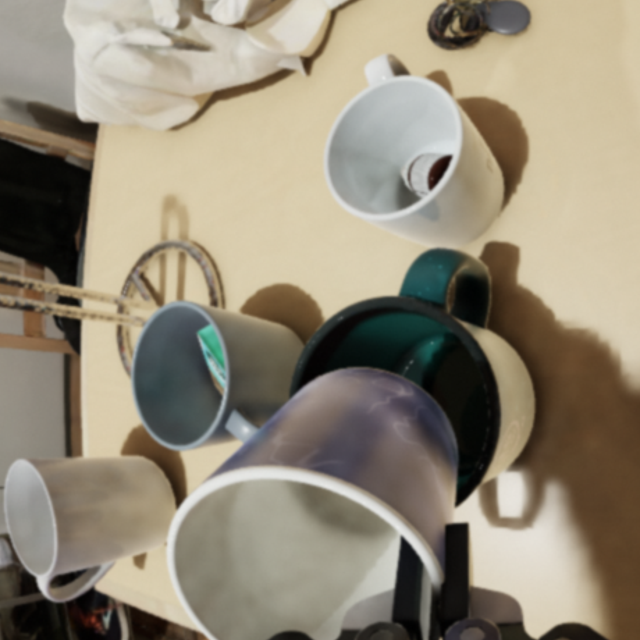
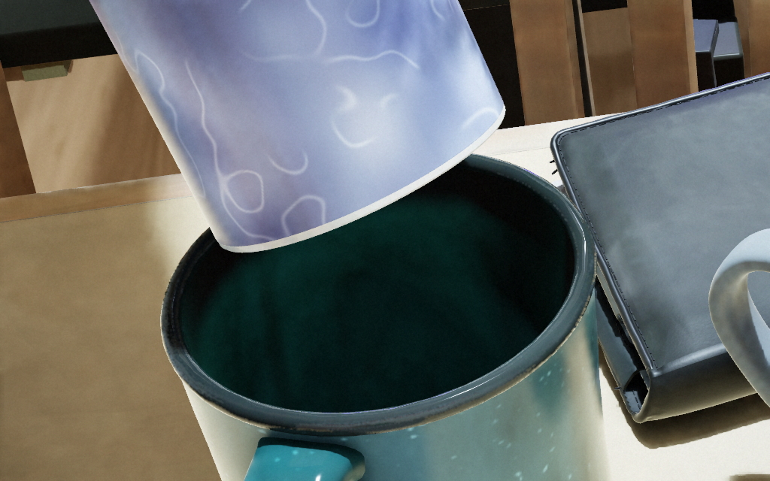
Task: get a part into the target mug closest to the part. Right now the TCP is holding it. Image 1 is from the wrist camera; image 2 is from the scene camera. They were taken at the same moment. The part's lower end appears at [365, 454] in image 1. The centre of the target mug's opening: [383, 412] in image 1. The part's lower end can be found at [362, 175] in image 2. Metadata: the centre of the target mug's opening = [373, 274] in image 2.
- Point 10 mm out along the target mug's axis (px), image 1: [372, 413]
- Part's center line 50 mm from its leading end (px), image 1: [336, 517]
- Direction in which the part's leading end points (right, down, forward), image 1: [0.17, -0.14, 0.98]
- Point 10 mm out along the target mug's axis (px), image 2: [366, 241]
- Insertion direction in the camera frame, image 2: [0.17, 0.79, 0.59]
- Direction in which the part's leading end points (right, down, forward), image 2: [0.42, 0.87, 0.26]
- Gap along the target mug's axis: 17 mm
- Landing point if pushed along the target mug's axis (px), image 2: [375, 232]
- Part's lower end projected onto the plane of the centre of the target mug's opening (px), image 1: [385, 450]
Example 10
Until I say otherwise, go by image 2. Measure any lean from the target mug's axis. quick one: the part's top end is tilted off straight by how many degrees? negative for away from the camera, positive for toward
-21°
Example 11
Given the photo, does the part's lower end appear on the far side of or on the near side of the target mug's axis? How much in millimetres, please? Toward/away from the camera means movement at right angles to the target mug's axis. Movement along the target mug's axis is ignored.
Far side, 16 mm
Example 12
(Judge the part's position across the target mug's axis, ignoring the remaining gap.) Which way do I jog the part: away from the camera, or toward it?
toward
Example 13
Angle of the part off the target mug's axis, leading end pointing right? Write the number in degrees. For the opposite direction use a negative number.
13
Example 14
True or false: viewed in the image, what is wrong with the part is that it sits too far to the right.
True
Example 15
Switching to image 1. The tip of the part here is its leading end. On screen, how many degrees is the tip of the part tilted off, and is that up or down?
20°, up
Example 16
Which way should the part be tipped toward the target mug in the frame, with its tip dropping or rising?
dropping
